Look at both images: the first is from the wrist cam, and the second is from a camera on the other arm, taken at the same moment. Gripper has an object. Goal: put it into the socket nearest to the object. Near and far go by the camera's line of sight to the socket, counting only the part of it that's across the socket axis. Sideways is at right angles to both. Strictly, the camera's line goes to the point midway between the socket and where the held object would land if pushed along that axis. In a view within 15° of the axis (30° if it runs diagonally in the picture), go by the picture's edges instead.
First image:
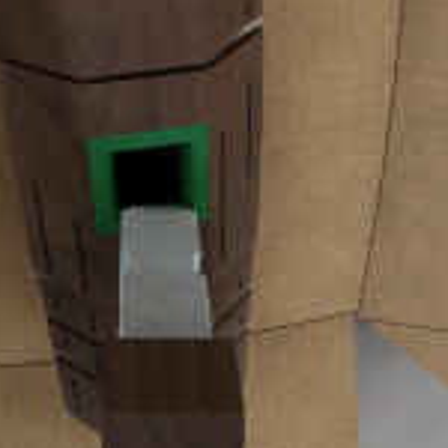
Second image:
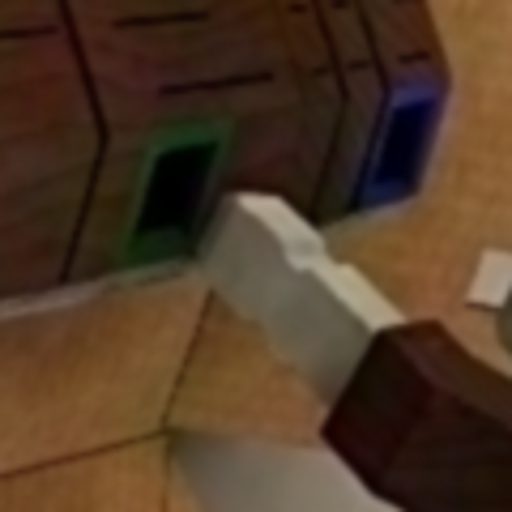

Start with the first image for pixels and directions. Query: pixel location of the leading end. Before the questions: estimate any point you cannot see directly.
(156, 226)
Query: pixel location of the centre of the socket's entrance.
(151, 182)
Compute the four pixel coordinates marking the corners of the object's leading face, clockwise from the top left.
(127, 202), (187, 203), (183, 249), (125, 248)
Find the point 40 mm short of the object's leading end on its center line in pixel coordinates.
(166, 416)
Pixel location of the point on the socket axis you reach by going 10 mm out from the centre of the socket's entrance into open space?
(160, 215)
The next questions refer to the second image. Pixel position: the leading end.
(224, 221)
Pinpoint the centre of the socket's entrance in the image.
(174, 195)
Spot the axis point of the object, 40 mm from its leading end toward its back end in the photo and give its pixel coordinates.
(405, 404)
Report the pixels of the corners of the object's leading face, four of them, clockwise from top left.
(222, 189), (257, 188), (226, 251), (190, 253)
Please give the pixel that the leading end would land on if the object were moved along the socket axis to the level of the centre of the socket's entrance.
(189, 196)
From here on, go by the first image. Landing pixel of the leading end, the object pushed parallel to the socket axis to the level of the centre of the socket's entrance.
(149, 201)
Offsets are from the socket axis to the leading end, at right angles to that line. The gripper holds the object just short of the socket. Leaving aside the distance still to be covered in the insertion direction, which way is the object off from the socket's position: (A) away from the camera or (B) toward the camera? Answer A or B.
A
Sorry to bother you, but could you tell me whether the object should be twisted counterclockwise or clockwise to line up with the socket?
Counterclockwise
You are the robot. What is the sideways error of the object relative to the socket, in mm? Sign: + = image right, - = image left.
-1 mm
